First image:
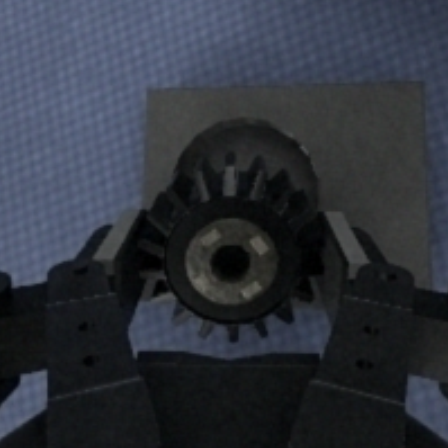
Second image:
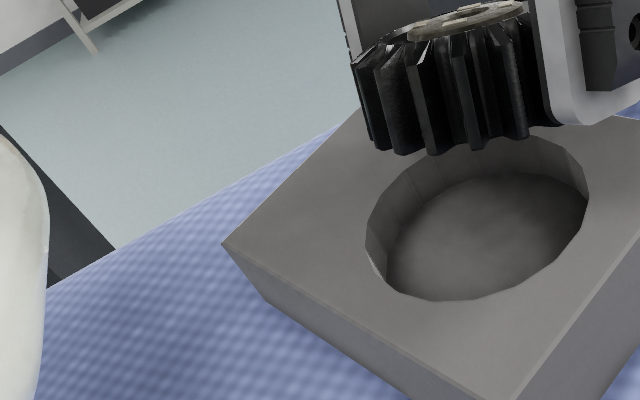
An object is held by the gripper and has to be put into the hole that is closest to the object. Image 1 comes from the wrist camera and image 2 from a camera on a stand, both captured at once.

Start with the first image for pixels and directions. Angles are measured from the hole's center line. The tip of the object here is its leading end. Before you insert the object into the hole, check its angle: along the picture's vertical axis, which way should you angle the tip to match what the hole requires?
Down
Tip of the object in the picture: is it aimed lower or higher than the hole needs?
higher
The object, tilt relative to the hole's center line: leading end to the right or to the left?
Left
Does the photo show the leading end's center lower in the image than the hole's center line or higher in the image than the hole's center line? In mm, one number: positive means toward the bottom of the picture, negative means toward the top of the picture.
13.8
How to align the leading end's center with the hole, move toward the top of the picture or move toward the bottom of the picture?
Up
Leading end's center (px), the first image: [232, 232]
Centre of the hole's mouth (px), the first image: [242, 191]
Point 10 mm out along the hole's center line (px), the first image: [237, 189]
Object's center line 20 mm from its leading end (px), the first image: [231, 259]
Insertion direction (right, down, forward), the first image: [0.17, 0.15, 0.97]
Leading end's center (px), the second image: [483, 114]
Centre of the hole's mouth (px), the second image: [469, 209]
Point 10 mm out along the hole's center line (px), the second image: [456, 179]
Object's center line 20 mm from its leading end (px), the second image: [465, 26]
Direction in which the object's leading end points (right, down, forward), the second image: [0.27, 0.91, 0.32]
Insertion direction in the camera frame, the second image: [0.43, 0.69, 0.59]
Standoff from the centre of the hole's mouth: 17.7 mm
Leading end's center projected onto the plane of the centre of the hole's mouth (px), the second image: [504, 170]
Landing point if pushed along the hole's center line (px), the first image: [241, 231]
